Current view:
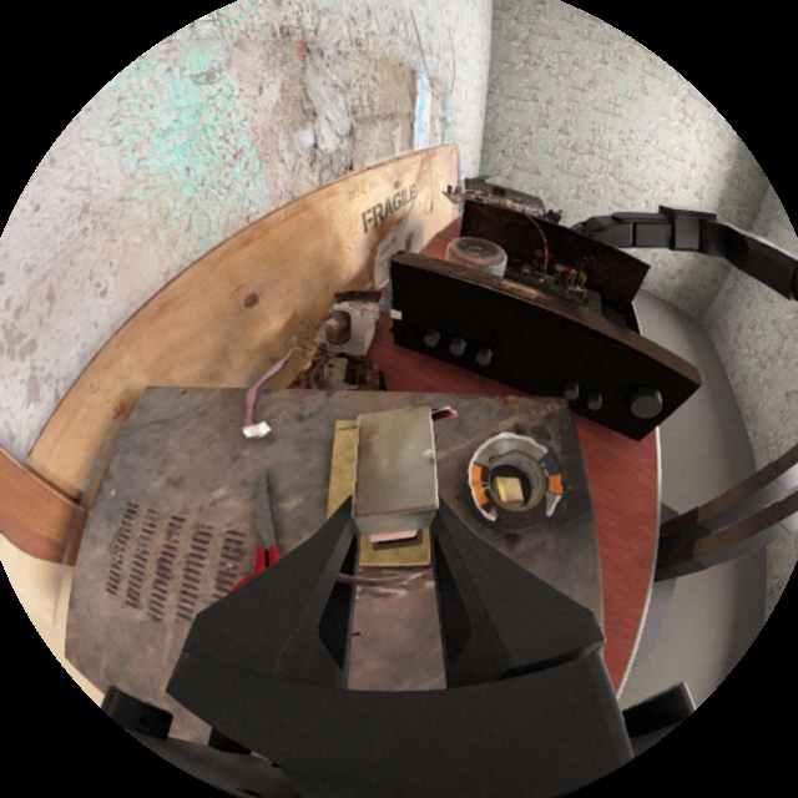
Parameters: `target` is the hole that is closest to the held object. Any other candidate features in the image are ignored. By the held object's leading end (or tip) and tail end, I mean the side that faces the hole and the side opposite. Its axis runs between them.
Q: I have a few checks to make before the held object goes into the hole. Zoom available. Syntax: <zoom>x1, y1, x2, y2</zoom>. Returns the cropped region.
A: <zoom>320, 420, 480, 580</zoom>
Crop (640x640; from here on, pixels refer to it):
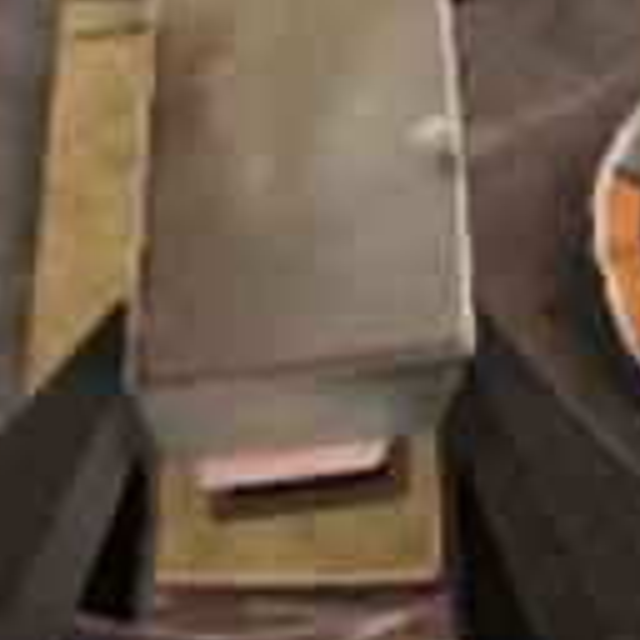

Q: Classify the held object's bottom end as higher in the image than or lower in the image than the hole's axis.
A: lower

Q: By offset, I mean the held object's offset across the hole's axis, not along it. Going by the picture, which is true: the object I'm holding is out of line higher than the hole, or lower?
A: lower

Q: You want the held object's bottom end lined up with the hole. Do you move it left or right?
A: right

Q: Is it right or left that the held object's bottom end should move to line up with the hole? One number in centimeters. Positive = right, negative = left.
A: 0.22

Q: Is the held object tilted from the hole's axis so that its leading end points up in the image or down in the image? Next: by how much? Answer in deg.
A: 2° down

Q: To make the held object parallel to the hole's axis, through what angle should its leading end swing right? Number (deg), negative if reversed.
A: -1
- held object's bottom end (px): [290, 336]
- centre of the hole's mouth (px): [308, 361]
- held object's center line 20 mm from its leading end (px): [286, 279]

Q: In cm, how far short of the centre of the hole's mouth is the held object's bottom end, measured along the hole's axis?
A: Hard to tell from nearly end-on: roughly 1.70 to 3.50 cm. A side view would settle it.
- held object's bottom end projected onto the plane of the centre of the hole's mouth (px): [292, 383]
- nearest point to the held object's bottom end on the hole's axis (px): [309, 310]
